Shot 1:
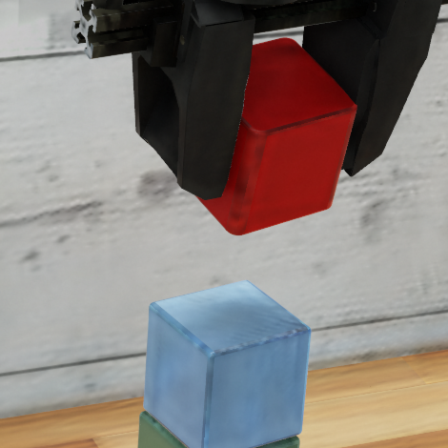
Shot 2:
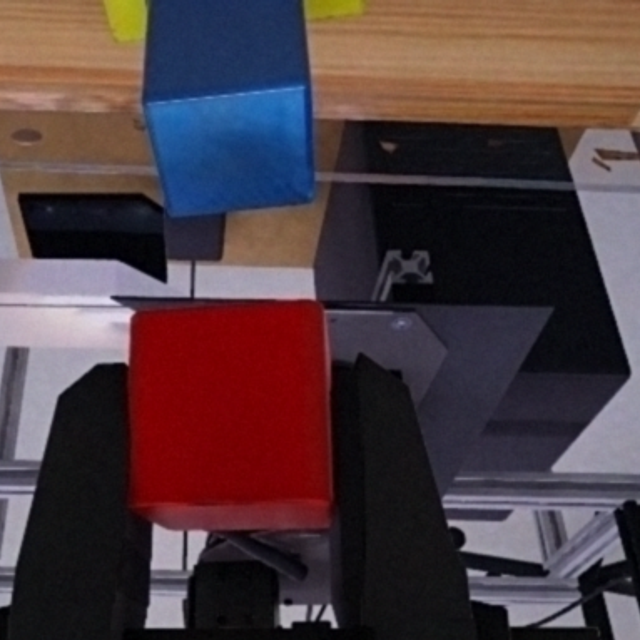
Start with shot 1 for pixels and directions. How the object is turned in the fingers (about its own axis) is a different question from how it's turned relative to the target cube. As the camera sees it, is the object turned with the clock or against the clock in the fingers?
against
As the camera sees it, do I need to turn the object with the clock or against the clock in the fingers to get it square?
with
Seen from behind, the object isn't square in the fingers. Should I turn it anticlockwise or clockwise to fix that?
clockwise
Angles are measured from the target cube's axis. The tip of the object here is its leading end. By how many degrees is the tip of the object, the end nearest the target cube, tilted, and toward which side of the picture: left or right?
7° to the left
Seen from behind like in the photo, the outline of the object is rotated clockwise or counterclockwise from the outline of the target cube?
counterclockwise
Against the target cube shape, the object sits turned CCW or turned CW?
CCW
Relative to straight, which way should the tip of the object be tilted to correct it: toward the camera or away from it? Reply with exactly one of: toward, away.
toward
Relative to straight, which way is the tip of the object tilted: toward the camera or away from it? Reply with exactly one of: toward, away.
away
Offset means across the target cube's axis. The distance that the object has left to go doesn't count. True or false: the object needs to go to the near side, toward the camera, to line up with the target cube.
False
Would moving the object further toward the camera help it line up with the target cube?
No
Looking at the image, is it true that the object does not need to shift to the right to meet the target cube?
Yes
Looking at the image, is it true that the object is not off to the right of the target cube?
No
